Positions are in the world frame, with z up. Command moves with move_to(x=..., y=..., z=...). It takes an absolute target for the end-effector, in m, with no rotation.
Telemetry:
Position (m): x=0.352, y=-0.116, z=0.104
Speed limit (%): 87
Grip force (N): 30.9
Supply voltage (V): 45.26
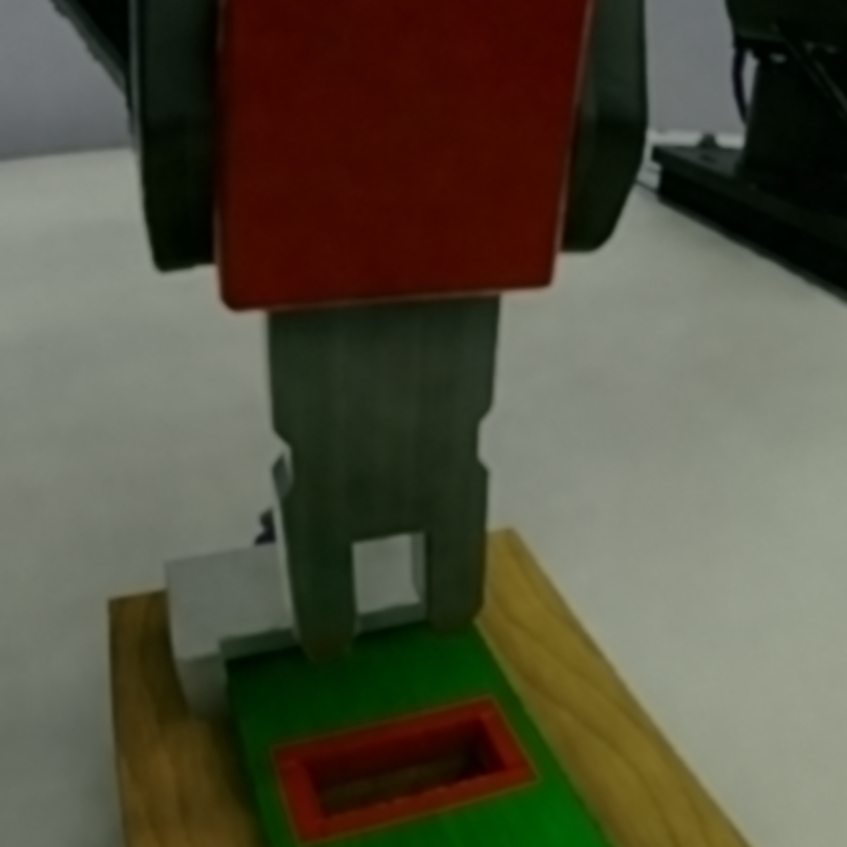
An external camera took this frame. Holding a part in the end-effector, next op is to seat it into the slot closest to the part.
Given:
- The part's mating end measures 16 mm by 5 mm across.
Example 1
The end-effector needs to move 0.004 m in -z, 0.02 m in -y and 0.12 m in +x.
move_to(x=0.472, y=-0.136, z=0.100)
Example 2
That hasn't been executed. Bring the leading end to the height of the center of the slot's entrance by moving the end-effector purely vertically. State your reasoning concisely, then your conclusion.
Now at x=0.352, y=-0.116, z=0.104
Move by x=0.000, y=0.000, z=-0.014
x: 0.352 + 0.000 = 0.352
y: -0.116 + 0.000 = -0.116
z: 0.104 - 0.014 = 0.090
=> move_to(x=0.352, y=-0.116, z=0.090)
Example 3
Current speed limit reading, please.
87%
